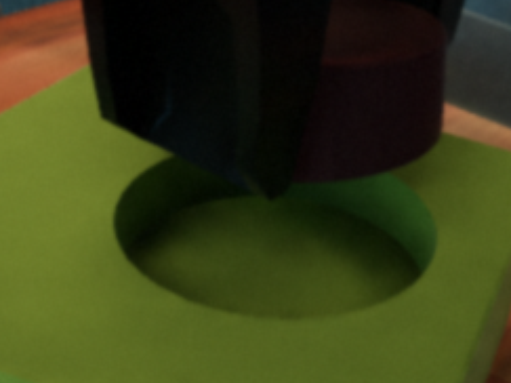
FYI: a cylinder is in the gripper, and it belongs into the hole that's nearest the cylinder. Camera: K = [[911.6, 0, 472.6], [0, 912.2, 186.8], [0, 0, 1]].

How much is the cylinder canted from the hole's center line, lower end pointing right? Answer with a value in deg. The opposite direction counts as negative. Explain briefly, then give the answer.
Lower end at (308, 128)
10 mm back along its center line: (307, 65)
If it were straight, that would be at (314, 68)
The difference has a component of 7.7 px left
At about 6.93 px/mm, that's 7.7 / 6.93 = 1.1 mm
Its back end leans asin(1.1 / 10) = 6° that way, so its lower end points right
Answer: 6
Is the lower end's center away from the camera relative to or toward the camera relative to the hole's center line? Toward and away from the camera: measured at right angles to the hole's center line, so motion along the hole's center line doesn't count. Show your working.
Lower end at (308, 128), hole at (282, 217)
Gap along the axis ≈ 2.8 mm
Pushed straight in, it lands at (306, 144)
Its miss has a component of 74.7 px away from the camera
Scale that way ≈ 3.58 px/mm
Offset = 74.7 / 3.58 = 20.9 mm
Answer: Away
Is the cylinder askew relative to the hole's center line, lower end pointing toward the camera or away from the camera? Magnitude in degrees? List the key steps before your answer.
Lower end at (308, 128)
10 mm back along its center line: (307, 65)
If it were straight, that would be at (314, 68)
The difference has a component of 2.7 px away from the camera
At about 2.79 px/mm, that's 2.7 / 2.79 = 1.0 mm
Its back end leans asin(1.0 / 10) = 6° that way, so its lower end points toward the camera
Answer: Toward, 6°
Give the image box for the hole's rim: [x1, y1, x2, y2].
[113, 140, 437, 318]
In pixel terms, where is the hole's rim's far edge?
(290, 142)
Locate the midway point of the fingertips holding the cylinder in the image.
(309, 112)
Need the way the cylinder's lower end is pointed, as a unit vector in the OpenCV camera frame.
[-0.06, 0.90, 0.43]
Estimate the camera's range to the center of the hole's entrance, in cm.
12.5 cm
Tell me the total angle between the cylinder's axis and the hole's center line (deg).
8°
